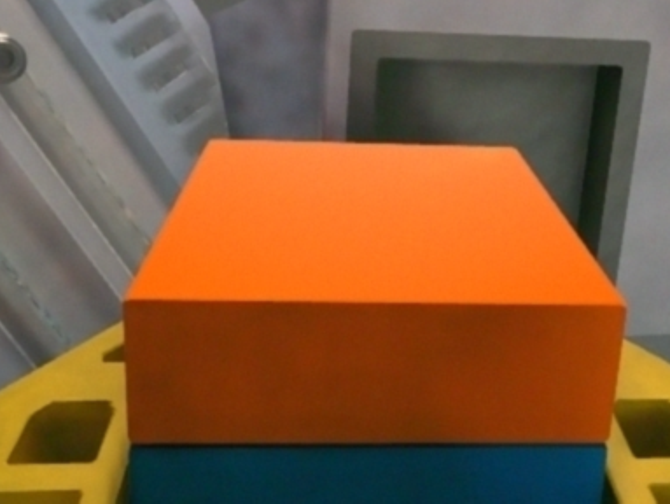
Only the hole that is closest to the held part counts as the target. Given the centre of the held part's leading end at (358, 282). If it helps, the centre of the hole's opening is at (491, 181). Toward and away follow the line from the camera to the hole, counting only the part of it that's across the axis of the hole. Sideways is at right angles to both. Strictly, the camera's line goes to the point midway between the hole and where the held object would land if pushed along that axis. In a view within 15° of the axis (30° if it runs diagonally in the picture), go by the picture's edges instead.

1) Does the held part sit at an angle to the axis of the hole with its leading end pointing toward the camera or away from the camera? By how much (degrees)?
2° away
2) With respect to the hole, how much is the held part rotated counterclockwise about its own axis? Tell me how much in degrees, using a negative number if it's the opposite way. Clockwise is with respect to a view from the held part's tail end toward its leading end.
1
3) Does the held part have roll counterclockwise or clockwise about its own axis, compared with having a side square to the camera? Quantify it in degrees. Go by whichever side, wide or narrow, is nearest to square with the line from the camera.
5° clockwise
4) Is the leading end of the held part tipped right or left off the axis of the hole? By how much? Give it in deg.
4° right
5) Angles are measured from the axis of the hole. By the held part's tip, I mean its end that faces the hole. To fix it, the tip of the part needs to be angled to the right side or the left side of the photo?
It needs to be angled to the left side.
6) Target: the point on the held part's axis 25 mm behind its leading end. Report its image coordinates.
(362, 360)
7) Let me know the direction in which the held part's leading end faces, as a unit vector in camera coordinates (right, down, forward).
[-0.06, -0.24, 0.97]
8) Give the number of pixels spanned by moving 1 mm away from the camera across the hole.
3.9
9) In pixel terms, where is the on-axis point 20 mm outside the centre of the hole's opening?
(518, 216)
